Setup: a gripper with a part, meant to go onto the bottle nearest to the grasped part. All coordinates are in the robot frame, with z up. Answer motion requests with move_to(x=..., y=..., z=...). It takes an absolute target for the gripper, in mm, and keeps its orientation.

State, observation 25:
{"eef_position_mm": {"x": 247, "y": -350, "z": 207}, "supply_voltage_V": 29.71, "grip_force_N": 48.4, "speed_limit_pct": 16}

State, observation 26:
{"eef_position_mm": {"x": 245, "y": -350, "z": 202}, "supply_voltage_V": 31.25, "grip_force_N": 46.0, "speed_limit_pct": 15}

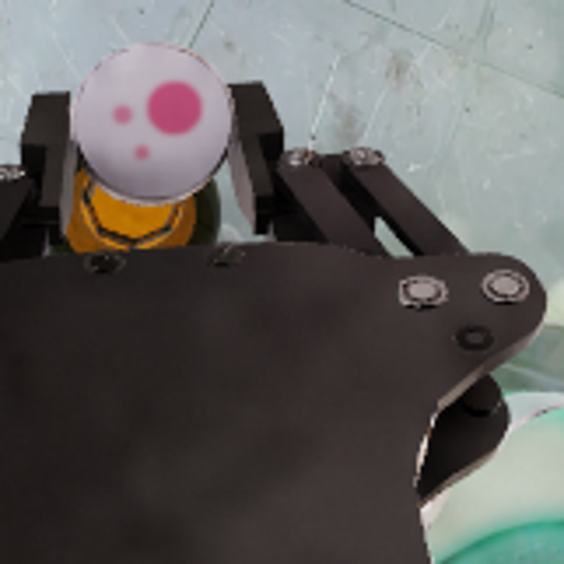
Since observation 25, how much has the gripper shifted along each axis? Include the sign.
{"x": -2, "y": 0, "z": -5}
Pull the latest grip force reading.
46.0 N
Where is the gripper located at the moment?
{"x": 245, "y": -350, "z": 202}
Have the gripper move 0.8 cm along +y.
move_to(x=245, y=-342, z=202)
